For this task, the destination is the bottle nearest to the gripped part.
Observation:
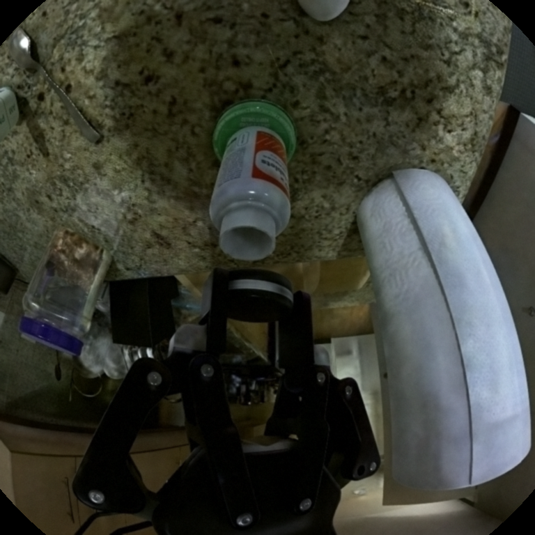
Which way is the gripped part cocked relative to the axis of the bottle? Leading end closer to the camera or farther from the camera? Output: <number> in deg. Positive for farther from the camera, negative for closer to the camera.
-4

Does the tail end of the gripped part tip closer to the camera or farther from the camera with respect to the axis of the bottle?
Farther

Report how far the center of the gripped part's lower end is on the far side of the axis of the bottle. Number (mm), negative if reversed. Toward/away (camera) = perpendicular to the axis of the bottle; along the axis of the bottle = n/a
4.2

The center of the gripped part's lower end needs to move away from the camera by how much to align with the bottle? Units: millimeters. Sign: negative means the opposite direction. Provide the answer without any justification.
-4.2

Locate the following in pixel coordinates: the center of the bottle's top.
[246, 245]

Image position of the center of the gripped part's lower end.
[254, 286]

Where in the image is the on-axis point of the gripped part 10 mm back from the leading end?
[252, 304]

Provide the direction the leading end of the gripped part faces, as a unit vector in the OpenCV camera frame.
[0.04, -0.87, 0.48]

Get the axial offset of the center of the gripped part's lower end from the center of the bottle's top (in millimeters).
23.2

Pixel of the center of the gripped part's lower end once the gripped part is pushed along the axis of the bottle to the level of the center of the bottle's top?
[256, 250]

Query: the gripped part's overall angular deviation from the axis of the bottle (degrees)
4
